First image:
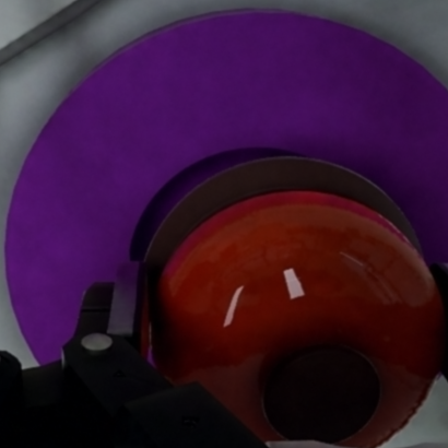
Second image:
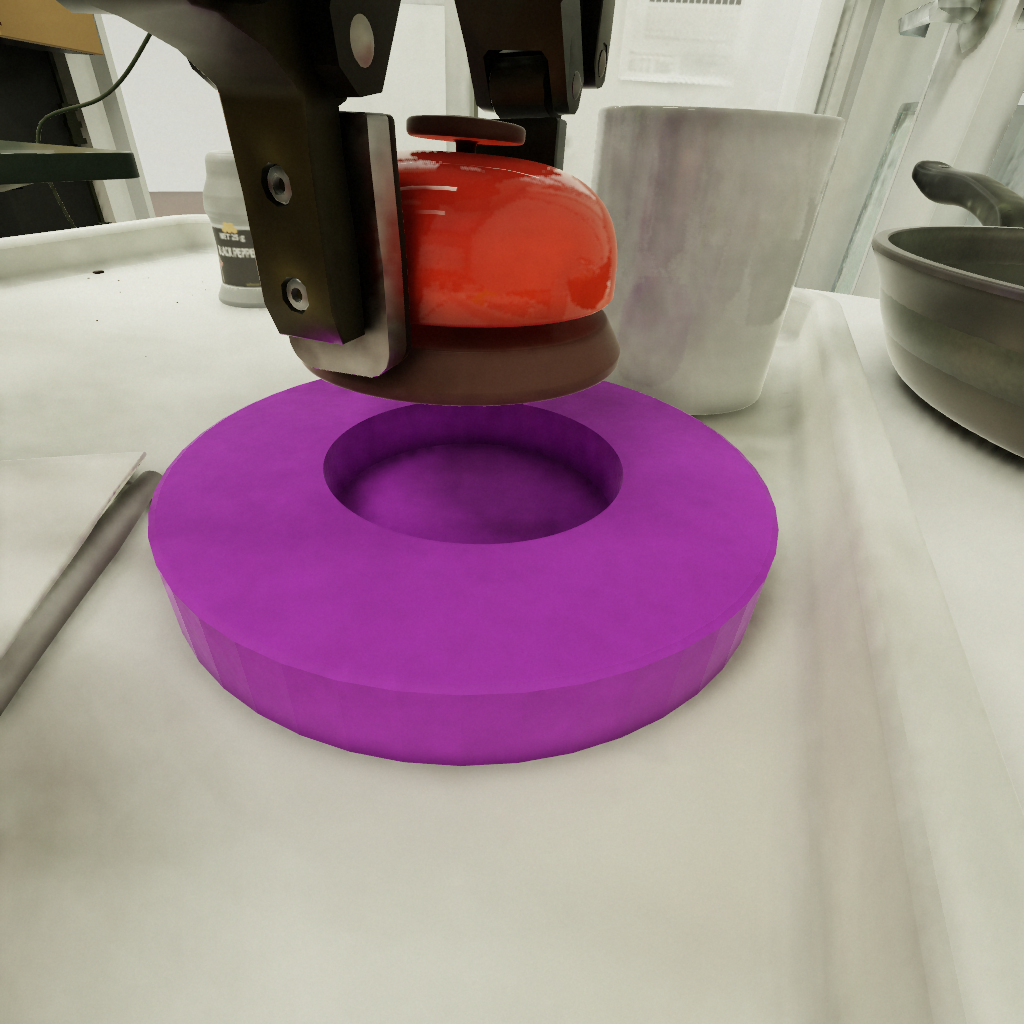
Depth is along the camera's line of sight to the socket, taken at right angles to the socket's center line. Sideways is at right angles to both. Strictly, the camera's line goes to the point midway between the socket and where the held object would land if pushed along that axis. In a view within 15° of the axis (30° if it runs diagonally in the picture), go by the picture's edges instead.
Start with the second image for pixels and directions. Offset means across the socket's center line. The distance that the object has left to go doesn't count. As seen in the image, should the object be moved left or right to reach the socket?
Right
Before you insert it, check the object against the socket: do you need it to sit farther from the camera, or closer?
Closer
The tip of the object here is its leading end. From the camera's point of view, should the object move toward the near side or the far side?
Toward the near side.
